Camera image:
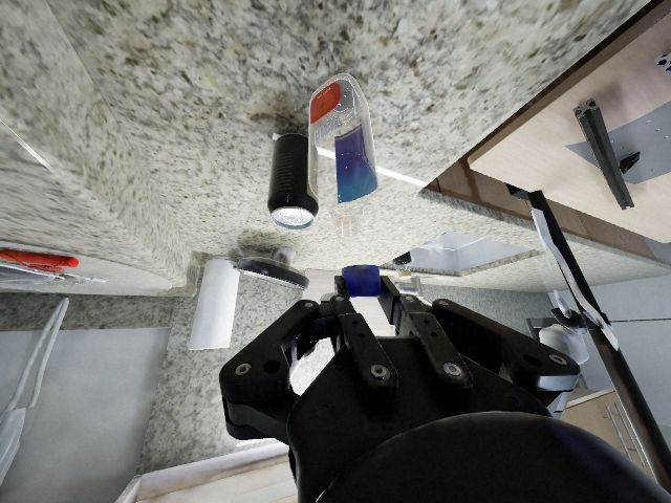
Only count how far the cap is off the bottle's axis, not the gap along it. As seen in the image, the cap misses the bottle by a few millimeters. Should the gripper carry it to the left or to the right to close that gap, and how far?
To the left, 8 mm

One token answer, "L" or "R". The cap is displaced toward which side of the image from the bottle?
R

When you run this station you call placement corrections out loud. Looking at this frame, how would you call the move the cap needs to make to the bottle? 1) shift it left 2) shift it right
1

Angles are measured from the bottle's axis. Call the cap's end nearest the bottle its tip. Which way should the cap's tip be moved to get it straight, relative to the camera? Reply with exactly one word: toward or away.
away

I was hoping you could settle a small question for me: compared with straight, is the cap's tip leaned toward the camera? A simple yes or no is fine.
Yes

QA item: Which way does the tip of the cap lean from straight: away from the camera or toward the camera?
The tip leans 5° toward the camera.
